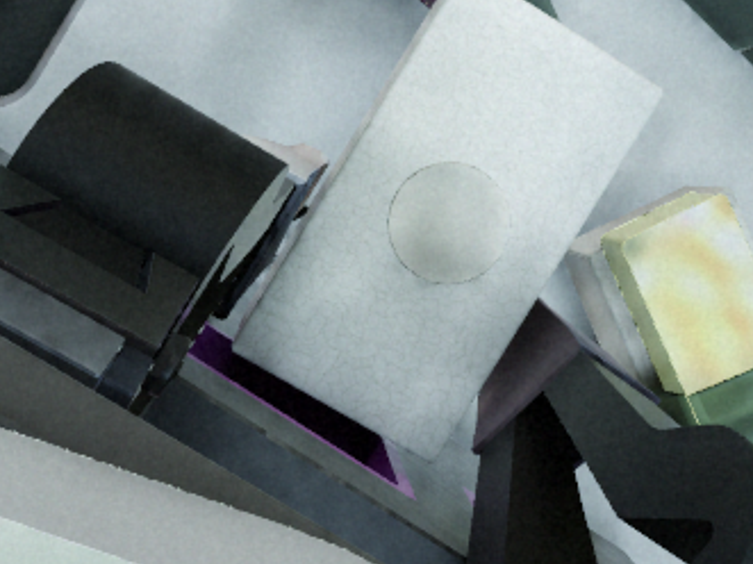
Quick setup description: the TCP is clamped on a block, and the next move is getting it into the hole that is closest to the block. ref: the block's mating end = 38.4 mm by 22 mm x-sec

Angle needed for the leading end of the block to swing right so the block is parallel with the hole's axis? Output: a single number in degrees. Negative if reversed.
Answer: -1
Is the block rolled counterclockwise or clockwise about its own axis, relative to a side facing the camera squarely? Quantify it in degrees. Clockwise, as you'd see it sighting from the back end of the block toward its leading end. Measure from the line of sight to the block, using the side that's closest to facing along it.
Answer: counterclockwise, 11 deg
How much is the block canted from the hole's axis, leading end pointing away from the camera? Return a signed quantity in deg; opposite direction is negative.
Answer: 10
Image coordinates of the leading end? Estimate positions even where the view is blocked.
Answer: [333, 382]
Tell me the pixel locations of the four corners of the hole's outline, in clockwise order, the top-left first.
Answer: [194, 316], [381, 436], [399, 486], [176, 345]
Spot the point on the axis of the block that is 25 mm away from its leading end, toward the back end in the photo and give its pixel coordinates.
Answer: [410, 260]
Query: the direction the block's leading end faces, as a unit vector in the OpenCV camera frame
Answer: [-0.53, 0.85, 0.01]
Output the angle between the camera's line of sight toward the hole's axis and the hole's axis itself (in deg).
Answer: 78 deg
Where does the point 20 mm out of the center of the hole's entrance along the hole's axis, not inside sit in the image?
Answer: [354, 294]
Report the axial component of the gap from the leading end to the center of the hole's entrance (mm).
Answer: 6 mm
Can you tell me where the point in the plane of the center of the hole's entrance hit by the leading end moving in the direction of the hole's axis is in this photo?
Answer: [314, 412]
